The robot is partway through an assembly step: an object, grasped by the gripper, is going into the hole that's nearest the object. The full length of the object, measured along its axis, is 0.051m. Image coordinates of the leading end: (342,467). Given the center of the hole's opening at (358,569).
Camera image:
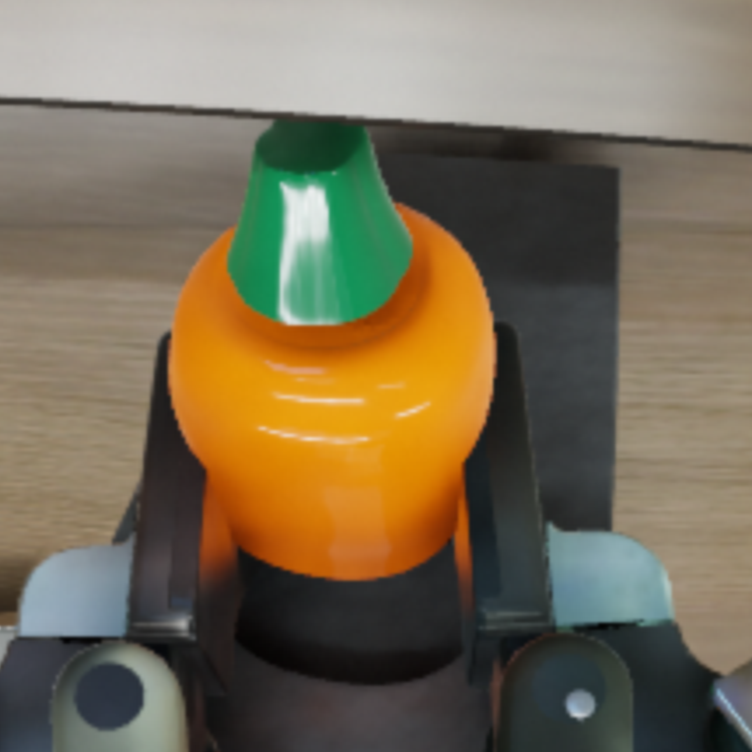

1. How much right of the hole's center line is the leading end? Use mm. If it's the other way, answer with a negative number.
-0.4
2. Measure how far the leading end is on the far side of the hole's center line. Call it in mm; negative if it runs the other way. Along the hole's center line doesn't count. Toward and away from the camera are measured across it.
2.8
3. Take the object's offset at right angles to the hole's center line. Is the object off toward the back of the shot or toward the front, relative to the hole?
Toward the back
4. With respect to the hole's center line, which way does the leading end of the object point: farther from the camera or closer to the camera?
farther
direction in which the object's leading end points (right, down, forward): [0.01, 0.71, 0.70]
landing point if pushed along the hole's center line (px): (353,553)
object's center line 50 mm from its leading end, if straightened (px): (301,95)
